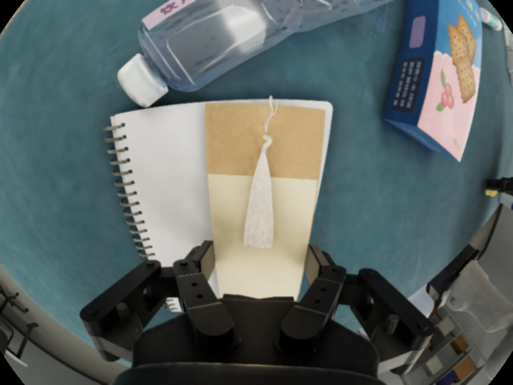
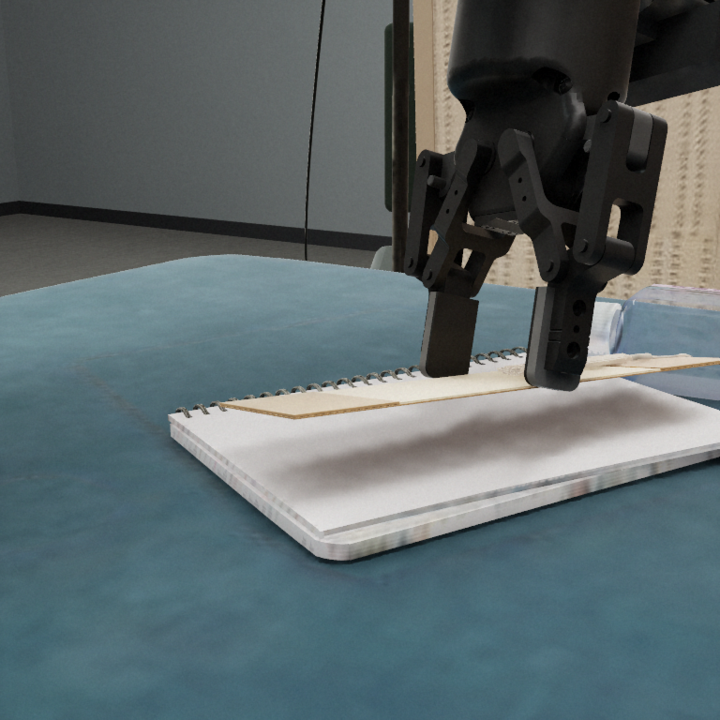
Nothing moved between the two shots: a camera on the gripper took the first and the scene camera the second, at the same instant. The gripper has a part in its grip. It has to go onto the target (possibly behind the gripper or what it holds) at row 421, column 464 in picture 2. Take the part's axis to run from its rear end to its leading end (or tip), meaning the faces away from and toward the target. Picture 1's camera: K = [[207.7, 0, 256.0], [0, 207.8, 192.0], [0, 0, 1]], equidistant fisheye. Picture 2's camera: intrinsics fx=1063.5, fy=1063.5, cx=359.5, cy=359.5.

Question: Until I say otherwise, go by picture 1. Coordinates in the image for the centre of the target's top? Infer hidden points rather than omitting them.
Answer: (229, 237)
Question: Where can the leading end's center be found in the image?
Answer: (260, 253)
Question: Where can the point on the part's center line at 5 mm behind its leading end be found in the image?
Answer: (259, 257)
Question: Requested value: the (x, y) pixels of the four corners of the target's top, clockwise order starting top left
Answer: (114, 109), (332, 102), (299, 300), (170, 311)
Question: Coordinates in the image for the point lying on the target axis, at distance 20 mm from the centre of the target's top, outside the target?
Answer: (230, 253)
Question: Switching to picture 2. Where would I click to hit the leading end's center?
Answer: (494, 383)
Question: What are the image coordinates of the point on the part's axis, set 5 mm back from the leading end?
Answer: (494, 371)
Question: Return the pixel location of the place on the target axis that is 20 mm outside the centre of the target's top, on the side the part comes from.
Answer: (464, 377)
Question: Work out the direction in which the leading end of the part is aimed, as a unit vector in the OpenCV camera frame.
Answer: [0.07, 1.00, 0.07]
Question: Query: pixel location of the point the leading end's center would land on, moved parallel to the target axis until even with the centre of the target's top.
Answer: (493, 436)
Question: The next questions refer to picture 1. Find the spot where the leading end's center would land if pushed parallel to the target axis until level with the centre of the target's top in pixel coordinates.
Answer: (255, 235)
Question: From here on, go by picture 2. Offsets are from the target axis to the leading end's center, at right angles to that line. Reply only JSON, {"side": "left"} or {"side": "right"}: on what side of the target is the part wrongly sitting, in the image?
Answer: {"side": "right"}
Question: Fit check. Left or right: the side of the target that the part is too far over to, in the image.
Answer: Right
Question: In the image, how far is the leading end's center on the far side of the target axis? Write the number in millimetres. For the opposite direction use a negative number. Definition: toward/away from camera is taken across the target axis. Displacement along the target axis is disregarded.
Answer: -17
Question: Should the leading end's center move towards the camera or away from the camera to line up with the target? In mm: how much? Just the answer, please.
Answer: 17 mm away
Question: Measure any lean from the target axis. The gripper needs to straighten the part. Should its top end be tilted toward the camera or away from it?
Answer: toward
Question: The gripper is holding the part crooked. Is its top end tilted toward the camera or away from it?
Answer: away
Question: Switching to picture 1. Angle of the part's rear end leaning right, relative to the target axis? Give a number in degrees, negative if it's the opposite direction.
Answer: -12
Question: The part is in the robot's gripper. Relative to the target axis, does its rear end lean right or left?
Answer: Left
